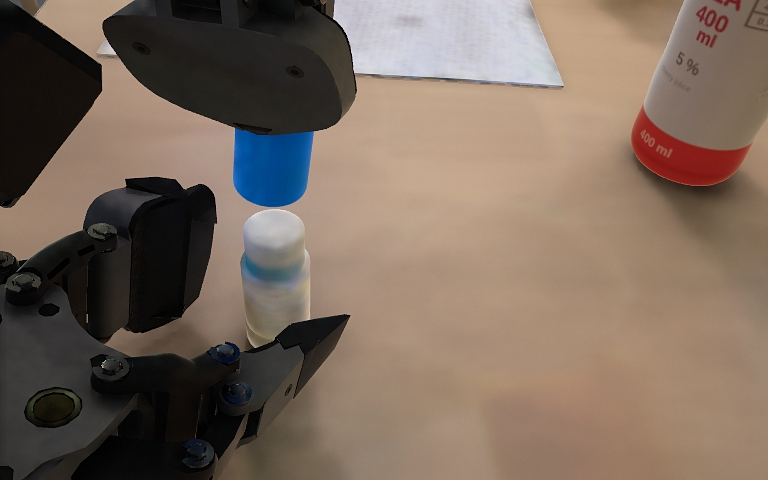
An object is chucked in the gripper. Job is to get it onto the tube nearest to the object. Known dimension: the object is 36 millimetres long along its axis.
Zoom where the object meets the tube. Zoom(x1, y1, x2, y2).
zoom(180, 120, 370, 310)
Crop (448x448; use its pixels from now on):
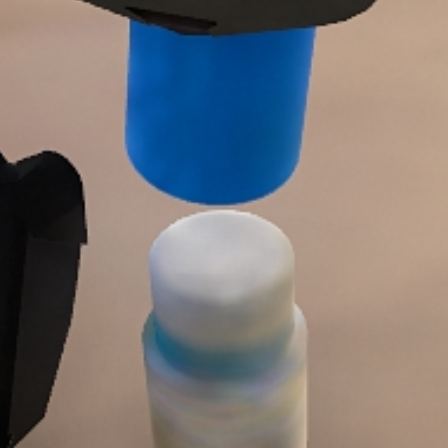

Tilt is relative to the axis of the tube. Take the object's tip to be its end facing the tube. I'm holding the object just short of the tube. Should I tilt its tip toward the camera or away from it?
Toward the camera.

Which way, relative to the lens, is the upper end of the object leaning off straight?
Toward the lens

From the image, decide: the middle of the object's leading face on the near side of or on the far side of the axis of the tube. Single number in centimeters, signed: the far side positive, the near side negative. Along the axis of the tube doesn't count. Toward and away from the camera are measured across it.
0.0

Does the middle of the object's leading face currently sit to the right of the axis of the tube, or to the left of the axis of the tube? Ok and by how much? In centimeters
0.0 cm

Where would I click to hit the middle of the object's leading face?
[213, 145]

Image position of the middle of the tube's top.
[221, 253]

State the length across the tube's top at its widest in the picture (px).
146

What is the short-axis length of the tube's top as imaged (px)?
98

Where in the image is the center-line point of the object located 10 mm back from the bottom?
[217, 91]

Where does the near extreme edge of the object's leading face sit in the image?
[215, 206]

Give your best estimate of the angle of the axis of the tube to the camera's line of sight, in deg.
47

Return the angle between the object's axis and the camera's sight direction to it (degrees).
48

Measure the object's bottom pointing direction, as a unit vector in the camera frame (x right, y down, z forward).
[-0.18, 0.68, 0.71]

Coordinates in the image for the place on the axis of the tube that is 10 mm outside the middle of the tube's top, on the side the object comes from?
[219, 204]

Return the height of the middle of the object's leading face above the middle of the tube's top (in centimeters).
2.1

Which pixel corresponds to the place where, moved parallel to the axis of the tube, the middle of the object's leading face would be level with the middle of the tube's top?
[218, 252]

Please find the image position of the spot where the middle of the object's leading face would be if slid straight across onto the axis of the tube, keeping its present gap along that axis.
[216, 146]
